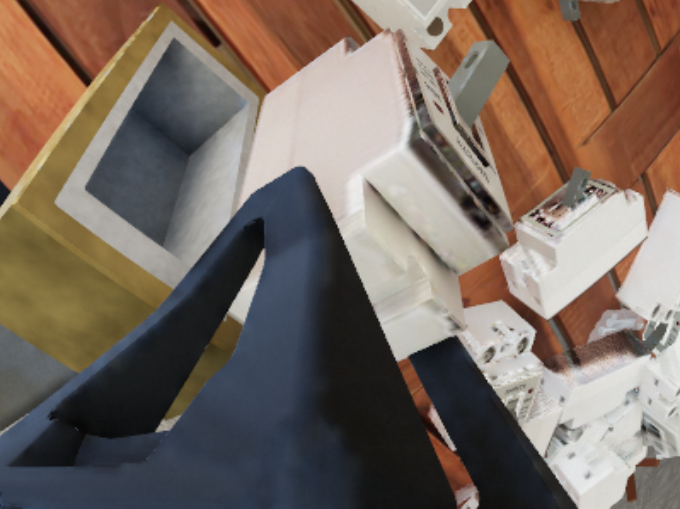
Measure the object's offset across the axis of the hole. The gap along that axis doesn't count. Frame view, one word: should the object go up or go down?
up
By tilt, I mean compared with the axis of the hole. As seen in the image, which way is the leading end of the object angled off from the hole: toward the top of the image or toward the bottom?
top
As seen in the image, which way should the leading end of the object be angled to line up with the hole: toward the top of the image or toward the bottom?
bottom
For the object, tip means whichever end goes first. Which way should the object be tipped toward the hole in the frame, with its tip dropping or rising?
dropping
